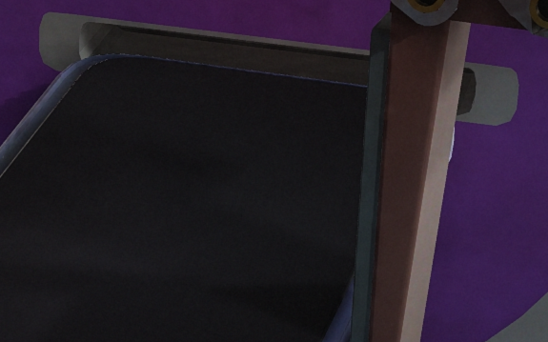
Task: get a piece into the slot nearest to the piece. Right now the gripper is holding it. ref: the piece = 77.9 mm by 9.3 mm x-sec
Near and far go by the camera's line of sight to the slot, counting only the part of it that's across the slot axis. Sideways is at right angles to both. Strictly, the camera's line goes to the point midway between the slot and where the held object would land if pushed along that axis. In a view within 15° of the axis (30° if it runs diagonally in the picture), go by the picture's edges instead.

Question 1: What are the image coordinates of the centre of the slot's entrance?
(274, 68)
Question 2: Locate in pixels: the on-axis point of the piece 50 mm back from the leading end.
(188, 215)
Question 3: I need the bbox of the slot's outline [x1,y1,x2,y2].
[79, 21, 476, 113]
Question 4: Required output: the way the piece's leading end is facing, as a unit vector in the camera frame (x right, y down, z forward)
[0.26, -0.46, 0.85]
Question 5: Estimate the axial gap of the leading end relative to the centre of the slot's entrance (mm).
5 mm
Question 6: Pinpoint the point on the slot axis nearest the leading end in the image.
(269, 77)
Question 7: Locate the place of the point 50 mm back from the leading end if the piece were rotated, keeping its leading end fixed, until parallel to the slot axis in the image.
(211, 185)
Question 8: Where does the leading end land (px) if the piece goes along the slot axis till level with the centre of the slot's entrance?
(274, 79)
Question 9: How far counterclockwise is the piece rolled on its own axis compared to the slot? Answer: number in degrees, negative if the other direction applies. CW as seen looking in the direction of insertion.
+1
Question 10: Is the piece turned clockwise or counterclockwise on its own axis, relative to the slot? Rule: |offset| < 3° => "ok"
ok
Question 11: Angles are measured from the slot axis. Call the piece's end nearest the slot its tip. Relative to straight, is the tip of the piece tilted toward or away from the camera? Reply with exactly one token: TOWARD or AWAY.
TOWARD
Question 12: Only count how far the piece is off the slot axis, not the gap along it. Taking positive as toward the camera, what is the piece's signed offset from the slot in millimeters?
-2 mm
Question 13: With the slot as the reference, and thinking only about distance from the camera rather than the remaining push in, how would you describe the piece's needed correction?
Closer to the camera
